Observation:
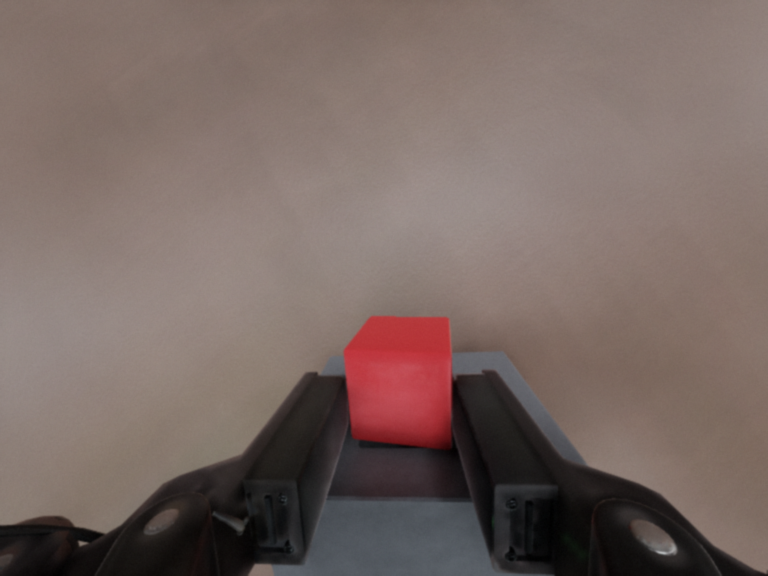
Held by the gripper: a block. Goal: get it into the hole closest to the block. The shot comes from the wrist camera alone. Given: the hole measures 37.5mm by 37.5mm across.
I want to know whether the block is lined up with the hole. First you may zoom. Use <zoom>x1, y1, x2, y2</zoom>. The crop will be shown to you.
<zoom>320, 260, 550, 490</zoom>
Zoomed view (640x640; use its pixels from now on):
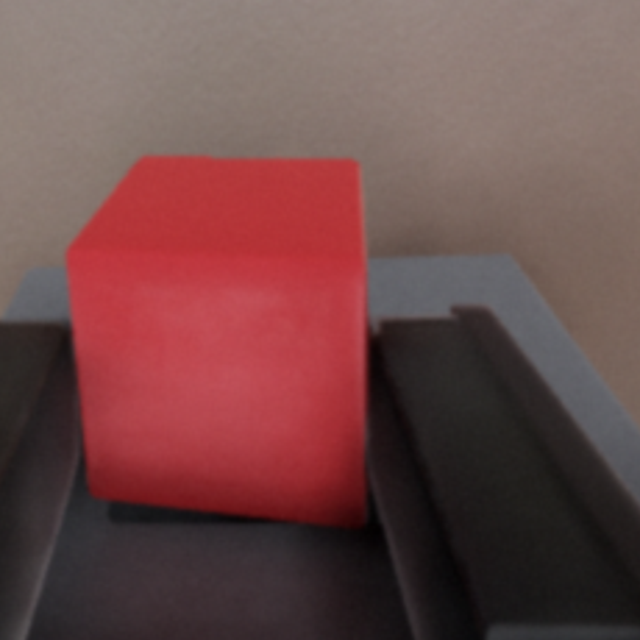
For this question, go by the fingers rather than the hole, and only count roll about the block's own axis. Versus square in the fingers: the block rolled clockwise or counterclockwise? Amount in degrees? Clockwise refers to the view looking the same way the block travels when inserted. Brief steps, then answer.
Across its leading end, its midline runs from (124, 413) to (364, 435)
Square in the fingers, that would run from (120, 425) to (363, 423)
So it's rolled about 8° clockwise
Answer: clockwise, 8°
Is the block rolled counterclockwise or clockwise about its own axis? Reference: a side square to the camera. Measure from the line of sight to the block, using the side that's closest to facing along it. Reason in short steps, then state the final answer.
Across its leading end, its midline runs from (124, 413) to (364, 435)
Square to the camera, that would run from (120, 426) to (362, 422)
So it's rolled about 9° clockwise
Answer: clockwise
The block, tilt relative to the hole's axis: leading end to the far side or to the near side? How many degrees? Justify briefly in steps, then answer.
Leading end at (240, 424)
30 mm back along its center line: (231, 230)
If it were straight, that would be at (229, 234)
The difference has a component of 4.0 px to the far side
At about 3.37 px/mm, that's 4.0 / 3.37 = 1.2 mm
Its tail end leans asin(1.2 / 30) = 2° that way, so its leading end points to the near side
Answer: near side, 2°
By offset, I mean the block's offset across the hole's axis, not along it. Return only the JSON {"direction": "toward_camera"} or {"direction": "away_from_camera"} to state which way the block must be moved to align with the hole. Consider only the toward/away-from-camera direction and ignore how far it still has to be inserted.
{"direction": "away_from_camera"}
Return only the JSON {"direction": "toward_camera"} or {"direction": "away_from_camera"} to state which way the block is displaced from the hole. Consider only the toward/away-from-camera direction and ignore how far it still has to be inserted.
{"direction": "toward_camera"}
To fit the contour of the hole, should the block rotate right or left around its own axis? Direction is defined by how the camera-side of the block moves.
right
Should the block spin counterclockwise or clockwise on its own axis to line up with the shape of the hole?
counterclockwise
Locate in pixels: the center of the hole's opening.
(252, 417)
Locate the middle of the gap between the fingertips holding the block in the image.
(218, 373)
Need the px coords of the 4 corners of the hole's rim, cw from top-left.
(140, 344), (360, 339), (412, 523), (105, 523)
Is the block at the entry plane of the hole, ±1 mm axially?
yes
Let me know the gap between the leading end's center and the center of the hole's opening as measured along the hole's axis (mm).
0.8 mm
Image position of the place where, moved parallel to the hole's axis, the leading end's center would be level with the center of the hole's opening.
(240, 428)
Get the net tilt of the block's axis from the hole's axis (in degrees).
2°
